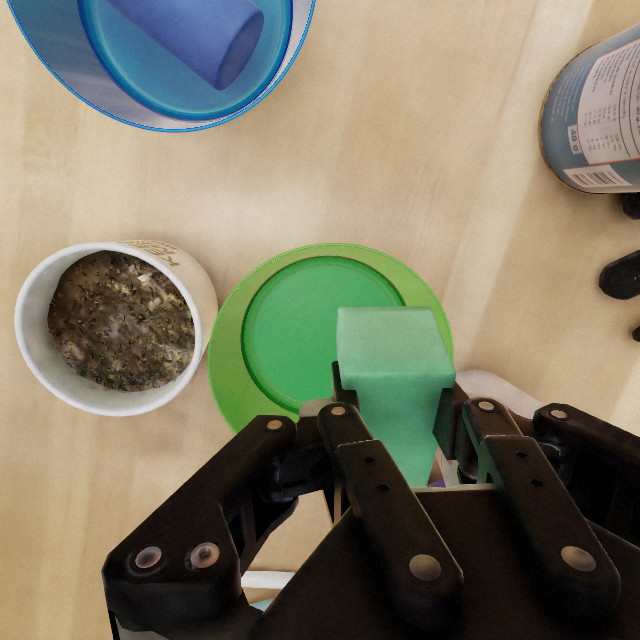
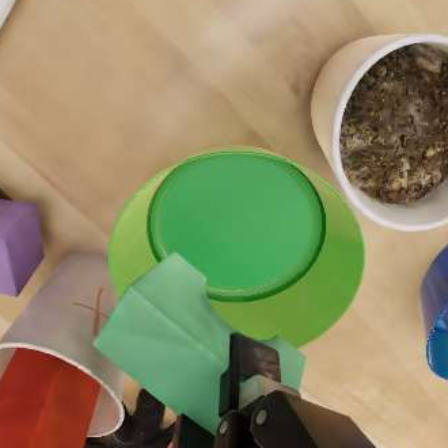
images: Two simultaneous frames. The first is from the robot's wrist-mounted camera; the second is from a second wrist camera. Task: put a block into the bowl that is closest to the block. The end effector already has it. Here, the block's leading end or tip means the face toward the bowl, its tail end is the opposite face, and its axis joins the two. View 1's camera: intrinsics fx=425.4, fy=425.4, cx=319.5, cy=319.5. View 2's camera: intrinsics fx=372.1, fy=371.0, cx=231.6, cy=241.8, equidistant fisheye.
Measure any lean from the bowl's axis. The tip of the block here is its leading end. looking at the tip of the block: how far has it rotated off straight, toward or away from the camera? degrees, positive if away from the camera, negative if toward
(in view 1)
-20°
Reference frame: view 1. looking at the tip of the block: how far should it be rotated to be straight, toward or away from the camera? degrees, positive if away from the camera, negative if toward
+20°
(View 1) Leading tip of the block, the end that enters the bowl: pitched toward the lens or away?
Toward the lens
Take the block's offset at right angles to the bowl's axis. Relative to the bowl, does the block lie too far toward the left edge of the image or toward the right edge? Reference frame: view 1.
It lies too far toward the right edge.
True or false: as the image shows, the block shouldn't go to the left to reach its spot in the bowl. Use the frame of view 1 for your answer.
False
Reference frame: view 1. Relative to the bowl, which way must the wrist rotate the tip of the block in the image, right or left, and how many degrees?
Left, 7 degrees
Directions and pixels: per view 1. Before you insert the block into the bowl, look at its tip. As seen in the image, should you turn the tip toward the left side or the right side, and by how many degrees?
The left side, 7 degrees
